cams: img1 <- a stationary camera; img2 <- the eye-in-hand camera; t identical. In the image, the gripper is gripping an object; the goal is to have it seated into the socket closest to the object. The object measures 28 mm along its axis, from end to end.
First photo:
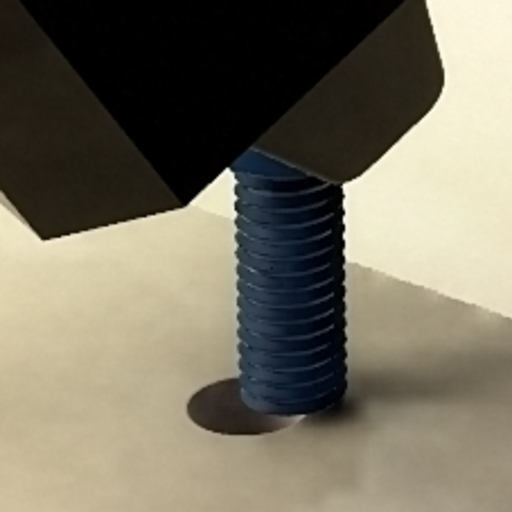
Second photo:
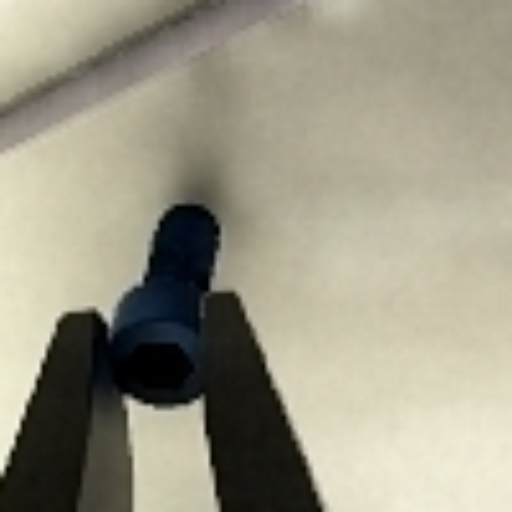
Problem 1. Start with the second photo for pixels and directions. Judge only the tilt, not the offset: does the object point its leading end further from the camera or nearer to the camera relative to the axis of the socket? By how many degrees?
Further, 2 degrees
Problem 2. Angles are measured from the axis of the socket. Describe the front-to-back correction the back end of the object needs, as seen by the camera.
Leaning away from the camera
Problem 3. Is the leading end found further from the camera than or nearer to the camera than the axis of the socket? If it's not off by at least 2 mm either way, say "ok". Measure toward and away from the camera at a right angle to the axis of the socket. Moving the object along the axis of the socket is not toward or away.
Nearer
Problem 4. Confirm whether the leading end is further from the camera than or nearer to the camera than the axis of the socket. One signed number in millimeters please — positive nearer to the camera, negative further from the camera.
3.4
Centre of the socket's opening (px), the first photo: (248, 404)
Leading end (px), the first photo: (293, 391)
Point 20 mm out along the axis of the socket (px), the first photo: (234, 161)
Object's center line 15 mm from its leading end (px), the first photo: (289, 208)
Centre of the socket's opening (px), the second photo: (185, 247)
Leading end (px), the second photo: (189, 229)
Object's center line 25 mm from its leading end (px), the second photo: (163, 347)
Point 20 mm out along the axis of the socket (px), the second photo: (166, 343)
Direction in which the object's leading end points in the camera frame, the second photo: [0.10, -0.54, 0.83]
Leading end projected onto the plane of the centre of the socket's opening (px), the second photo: (189, 226)
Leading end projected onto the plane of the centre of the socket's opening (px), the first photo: (293, 399)
